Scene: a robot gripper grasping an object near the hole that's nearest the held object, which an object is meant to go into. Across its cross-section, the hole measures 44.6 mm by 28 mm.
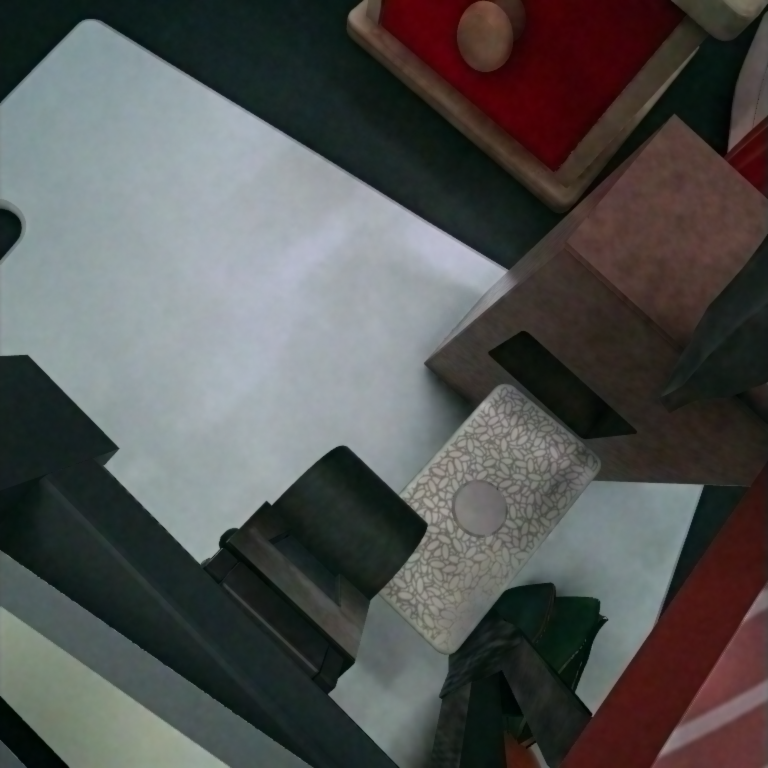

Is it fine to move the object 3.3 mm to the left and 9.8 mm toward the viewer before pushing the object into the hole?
Not yet. Turn the object 10.5° clockwise, as seen from its rear end. Then make that move, and slide it straight in.
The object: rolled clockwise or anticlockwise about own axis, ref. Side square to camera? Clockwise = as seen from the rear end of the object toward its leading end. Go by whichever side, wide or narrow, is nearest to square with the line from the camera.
Clockwise
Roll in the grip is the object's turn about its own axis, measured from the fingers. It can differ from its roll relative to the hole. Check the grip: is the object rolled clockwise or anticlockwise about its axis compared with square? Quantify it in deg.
Anticlockwise, 10.6°
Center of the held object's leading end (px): [542, 426]
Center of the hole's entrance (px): [556, 389]
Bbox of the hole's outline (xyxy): [486, 329, 639, 439]
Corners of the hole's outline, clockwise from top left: [486, 352], [524, 329], [639, 433], [582, 439]
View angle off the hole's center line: 63.4°
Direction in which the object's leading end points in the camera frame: [0.67, -0.71, 0.23]
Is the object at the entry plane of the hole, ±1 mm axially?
No
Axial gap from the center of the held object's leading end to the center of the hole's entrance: 8.9 mm
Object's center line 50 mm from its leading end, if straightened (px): [448, 550]
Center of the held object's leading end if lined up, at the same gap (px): [540, 410]
